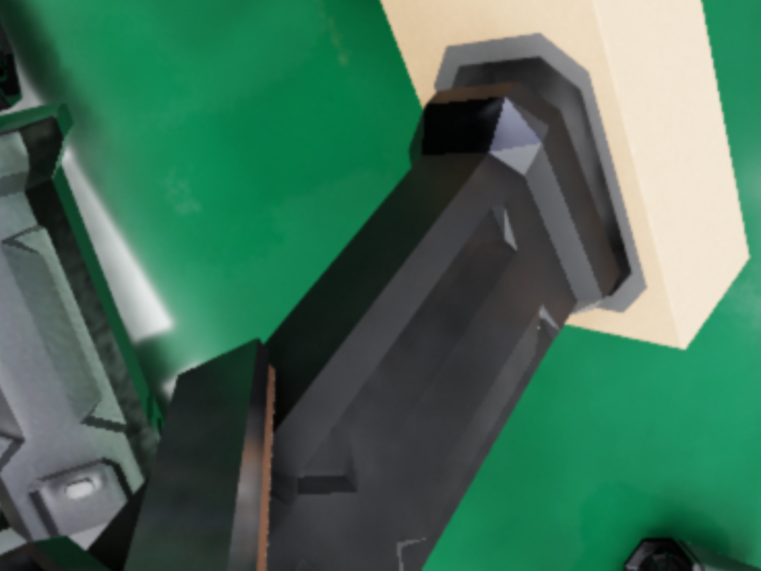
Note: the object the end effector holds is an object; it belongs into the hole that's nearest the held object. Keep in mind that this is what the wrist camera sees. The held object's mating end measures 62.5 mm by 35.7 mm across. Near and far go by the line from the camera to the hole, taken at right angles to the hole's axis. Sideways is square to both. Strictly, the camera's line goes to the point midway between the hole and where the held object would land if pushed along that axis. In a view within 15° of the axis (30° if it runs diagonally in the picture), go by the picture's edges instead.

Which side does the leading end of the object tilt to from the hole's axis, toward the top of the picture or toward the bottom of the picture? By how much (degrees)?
Up, 8°
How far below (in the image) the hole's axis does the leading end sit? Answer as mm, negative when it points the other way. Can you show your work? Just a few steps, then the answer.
Leading end at [524, 195], hole at [537, 184]
Gap along the axis ≈ 5.2 mm
Pushed straight in, it lands at [536, 183]
Its miss has a component of 1.3 px toward the top of the picture
Scale that way ≈ 4.13 px/mm
Offset = 1.3 / 4.13 = 0.3 mm
Answer: -0.3
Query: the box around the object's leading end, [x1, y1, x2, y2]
[428, 80, 621, 290]
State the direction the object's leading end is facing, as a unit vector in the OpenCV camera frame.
[0.55, -0.67, 0.49]
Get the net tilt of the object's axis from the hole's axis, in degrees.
8°
